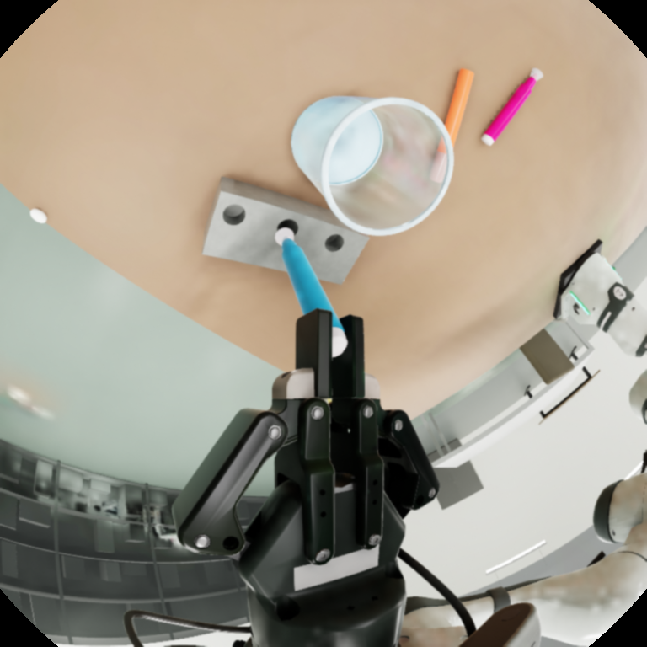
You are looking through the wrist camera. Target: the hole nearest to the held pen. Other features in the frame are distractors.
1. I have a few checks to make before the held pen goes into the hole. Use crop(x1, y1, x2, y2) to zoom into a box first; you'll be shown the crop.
crop(240, 180, 340, 280)
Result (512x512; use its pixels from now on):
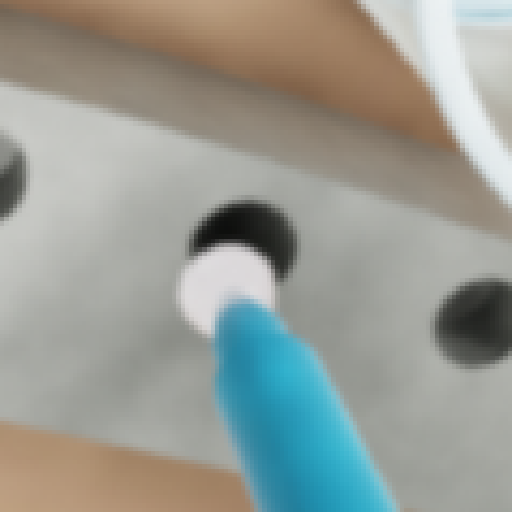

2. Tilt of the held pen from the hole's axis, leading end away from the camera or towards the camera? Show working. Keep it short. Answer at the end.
If it were straight, the held pen would be seen about 29° from end-on
It's seen about 25° from end-on
Its back end leans 29 - 25 = 4° towards the camera, so its leading end points away from the camera
So: Away

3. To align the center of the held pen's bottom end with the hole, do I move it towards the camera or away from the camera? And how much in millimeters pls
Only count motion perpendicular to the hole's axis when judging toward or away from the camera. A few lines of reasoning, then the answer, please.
Leading end at (224, 285), hole at (243, 251)
Gap along the axis ≈ 2.9 mm
Pushed straight in, it lands at (221, 277)
Its miss has a component of 15.2 px away from the camera
Scale that way ≈ 5.6 px/mm
Offset = 15.2 / 5.6 = 2.7 mm
So: Towards, 2.7 mm

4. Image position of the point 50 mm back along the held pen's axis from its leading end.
(292, 437)

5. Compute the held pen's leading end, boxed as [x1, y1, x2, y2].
[180, 243, 269, 326]

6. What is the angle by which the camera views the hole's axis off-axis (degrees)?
29 degrees
